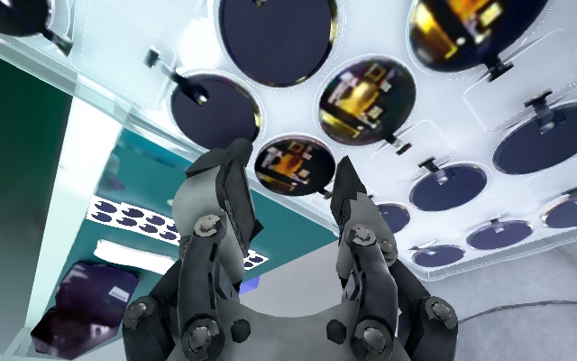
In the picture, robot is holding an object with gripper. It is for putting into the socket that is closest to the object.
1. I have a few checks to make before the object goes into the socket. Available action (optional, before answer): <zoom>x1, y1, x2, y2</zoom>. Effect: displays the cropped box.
<zoom>220, 70, 390, 240</zoom>
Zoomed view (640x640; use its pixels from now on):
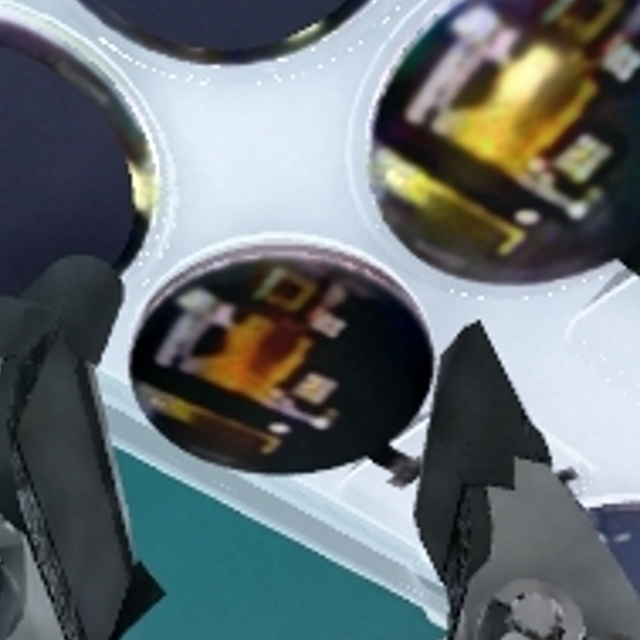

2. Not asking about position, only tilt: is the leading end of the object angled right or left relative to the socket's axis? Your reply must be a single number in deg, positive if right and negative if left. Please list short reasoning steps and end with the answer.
Leading end at [280, 366]
10 mm back along its center line: [281, 414]
If it were straight, that would be at [280, 413]
The difference has a component of 1.1 px right
At about 6.94 px/mm, that's 1.1 / 6.94 = 0.2 mm
Its tail end leans asin(0.2 / 10) = 1° that way, so its leading end points left
=> -1

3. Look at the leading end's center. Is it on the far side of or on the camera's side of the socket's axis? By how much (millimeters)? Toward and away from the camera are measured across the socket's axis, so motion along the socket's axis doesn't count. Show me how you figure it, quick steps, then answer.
Leading end at [280, 366], socket at [280, 366]
Gap along the axis ≈ 6.6 mm
Pushed straight in, it lands at [281, 337]
Its miss has a component of 29.0 px towards the camera
Scale that way ≈ 4.68 px/mm
Offset = 29.0 / 4.68 = 6.2 mm
=> camera's side, 6.2 mm

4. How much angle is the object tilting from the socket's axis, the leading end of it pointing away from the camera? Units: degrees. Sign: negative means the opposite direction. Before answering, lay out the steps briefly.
If it were straight, the object would be seen about 43° from end-on
It's seen about 44° from end-on
Its tail end leans 44 - 43 = 1° away from the camera, so its leading end points towards the camera
=> -1

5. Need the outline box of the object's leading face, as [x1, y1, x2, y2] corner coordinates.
[129, 241, 433, 462]

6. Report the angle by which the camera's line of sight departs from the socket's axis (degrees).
43°

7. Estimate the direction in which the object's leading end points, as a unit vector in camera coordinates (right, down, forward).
[0.01, -0.73, 0.68]
